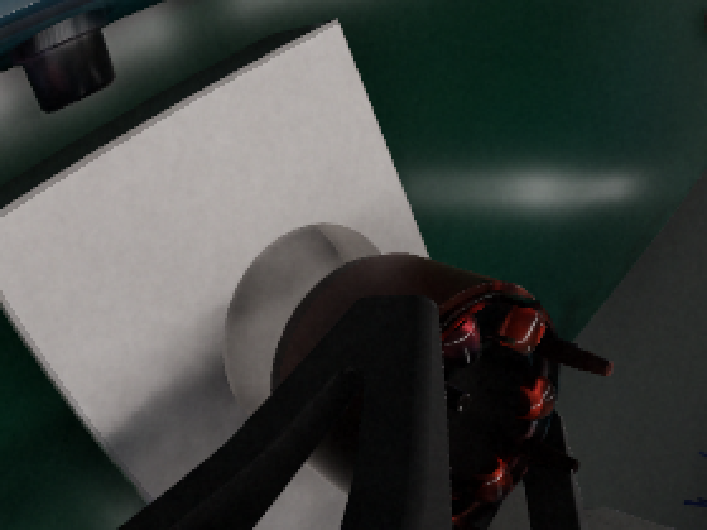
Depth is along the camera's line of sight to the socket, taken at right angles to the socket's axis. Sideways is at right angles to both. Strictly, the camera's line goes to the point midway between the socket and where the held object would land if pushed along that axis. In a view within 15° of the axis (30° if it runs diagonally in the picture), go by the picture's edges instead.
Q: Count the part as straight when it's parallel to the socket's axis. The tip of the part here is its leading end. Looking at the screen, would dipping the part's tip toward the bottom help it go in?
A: Yes

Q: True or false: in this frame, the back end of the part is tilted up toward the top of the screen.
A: False

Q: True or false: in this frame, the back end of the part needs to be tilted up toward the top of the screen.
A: True

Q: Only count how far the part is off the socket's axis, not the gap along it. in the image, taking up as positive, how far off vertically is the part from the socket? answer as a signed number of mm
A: -2.8 mm

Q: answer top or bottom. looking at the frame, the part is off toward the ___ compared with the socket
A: bottom
